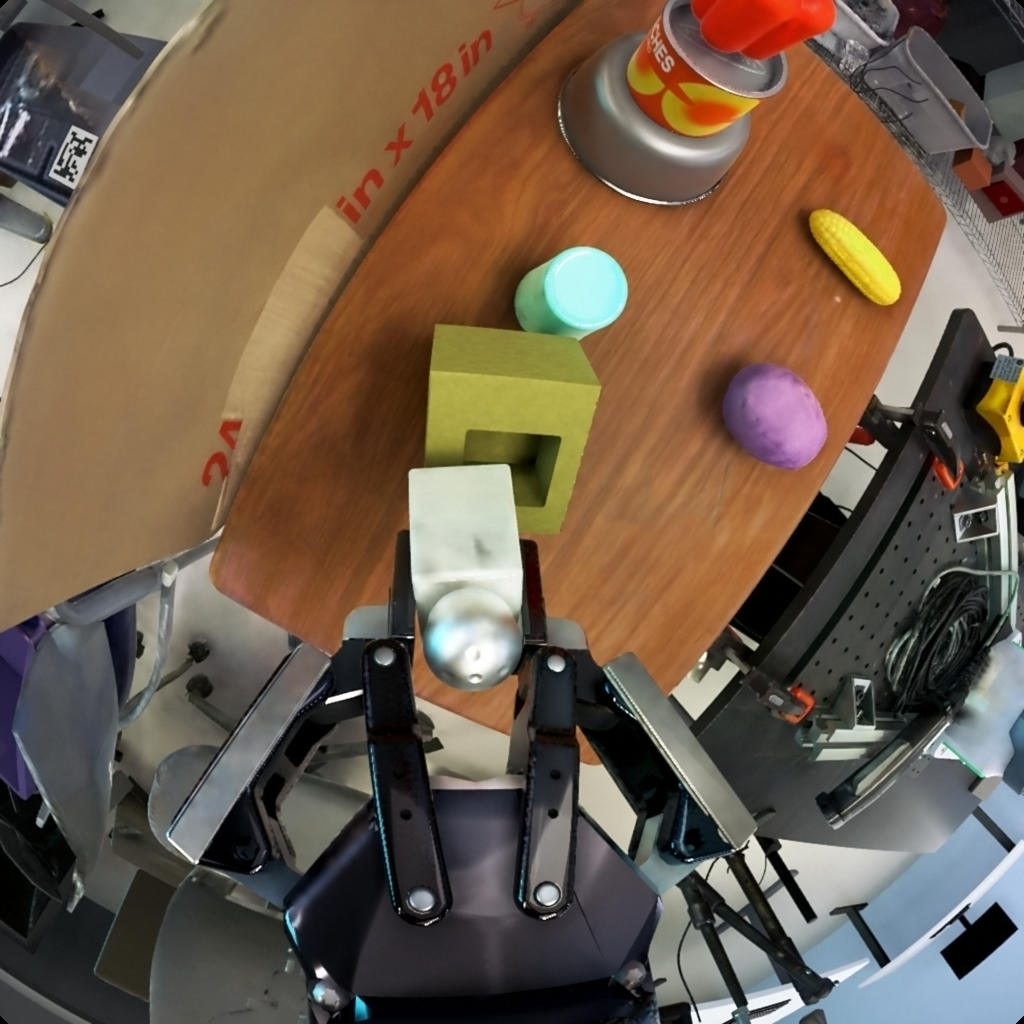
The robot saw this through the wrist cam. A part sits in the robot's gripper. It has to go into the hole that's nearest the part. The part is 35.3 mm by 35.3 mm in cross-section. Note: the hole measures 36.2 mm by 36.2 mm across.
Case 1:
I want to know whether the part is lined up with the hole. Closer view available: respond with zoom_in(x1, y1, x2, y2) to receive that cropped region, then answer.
zoom_in(270, 420, 690, 840)
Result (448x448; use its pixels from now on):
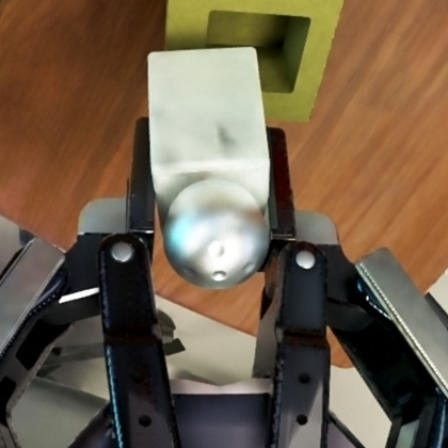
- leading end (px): [203, 94]
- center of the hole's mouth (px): [253, 54]
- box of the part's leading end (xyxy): [147, 45, 255, 139]
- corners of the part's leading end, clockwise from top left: [147, 51], [255, 45], [254, 133], [157, 139]
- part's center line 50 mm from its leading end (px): [211, 191]
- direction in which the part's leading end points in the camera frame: [-0.12, -0.52, 0.85]
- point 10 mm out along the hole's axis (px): [256, 71]
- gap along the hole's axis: 18 mm
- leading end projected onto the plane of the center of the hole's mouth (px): [203, 62]
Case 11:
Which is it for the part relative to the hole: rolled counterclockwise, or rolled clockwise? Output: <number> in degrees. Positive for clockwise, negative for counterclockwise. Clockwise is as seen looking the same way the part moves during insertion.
-6.7
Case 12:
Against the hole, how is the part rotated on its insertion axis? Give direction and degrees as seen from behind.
Anticlockwise 6.7°
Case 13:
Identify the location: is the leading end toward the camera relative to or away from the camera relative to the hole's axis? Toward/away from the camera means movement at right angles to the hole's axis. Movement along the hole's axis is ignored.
away
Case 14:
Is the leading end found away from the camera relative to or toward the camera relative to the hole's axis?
away
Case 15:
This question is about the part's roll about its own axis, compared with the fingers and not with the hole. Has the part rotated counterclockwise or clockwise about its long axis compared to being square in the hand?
counterclockwise
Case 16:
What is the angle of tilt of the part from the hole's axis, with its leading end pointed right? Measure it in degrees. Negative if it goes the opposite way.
-2.3
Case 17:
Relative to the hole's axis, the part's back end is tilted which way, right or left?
right
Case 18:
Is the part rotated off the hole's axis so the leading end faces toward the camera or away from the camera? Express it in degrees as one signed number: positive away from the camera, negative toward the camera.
11.0
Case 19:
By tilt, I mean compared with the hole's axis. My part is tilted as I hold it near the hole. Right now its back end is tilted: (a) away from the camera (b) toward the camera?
b
